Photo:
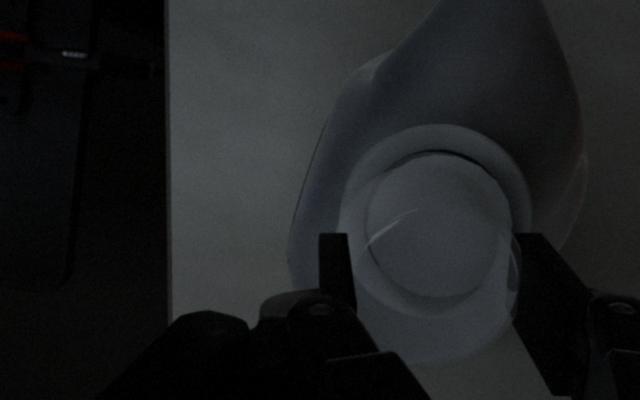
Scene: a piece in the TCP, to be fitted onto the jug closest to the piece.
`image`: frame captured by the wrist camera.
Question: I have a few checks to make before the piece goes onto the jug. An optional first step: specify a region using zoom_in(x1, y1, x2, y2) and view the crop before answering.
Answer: zoom_in(270, 80, 590, 400)
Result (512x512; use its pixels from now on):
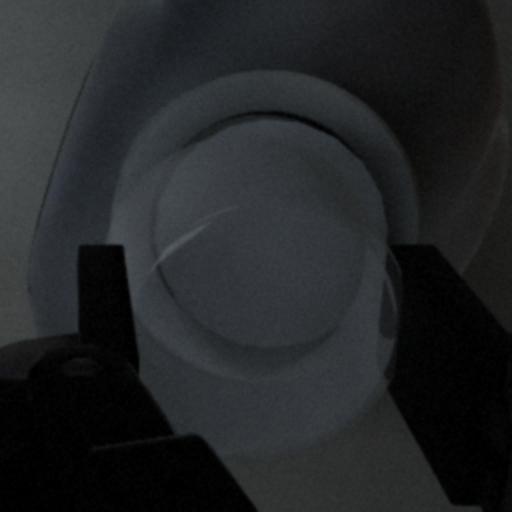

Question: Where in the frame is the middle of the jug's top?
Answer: [270, 234]

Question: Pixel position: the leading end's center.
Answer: [236, 264]

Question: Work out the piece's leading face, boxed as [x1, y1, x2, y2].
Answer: [102, 133, 371, 383]

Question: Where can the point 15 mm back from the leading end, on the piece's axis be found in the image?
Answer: [251, 303]

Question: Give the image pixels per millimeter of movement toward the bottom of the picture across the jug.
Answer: 5.7

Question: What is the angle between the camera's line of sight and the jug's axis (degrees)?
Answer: 7

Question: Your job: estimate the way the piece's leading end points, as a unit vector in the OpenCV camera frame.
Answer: [-0.02, -0.34, 0.94]

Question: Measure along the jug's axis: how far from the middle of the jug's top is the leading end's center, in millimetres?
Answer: Hard to tell when looking along the axis: roughly 0 to 13 mm. A look from the side would settle it.

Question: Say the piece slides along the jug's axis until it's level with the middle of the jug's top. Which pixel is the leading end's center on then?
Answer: [234, 258]

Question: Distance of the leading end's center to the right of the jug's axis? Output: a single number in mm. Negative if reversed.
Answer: -6.2

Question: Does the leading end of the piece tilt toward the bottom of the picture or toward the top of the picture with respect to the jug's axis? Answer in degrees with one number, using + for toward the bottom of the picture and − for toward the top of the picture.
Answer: -16

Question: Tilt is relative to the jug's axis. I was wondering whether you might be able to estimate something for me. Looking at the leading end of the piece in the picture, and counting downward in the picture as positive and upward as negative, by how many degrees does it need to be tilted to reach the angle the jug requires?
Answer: +16°

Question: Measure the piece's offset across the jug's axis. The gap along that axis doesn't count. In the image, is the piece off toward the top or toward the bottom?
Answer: Bottom

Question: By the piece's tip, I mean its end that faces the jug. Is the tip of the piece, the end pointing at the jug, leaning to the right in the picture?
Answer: No

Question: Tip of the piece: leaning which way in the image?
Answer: Left
